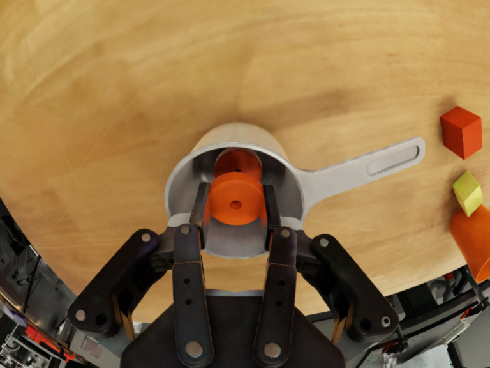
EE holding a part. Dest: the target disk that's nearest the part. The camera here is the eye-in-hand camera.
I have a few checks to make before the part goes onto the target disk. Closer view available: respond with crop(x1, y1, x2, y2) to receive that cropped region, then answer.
crop(160, 100, 280, 220)
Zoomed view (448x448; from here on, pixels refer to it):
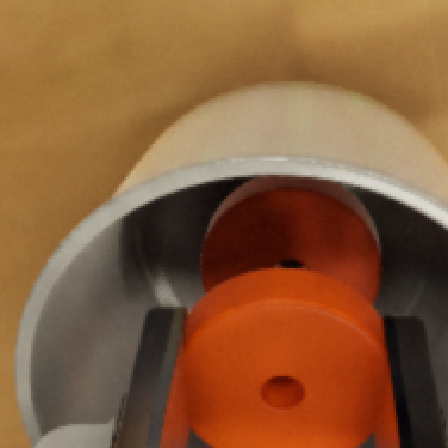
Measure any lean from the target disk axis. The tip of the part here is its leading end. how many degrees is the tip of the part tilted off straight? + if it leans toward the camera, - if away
+5°
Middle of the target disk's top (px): (290, 274)
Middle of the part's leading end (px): (284, 354)
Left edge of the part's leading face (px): (178, 347)
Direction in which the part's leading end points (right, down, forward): [-0.01, -0.59, 0.81]
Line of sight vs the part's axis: 39°
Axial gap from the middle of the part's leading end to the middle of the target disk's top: 29 mm
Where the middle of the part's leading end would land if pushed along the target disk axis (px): (291, 275)
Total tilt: 6°
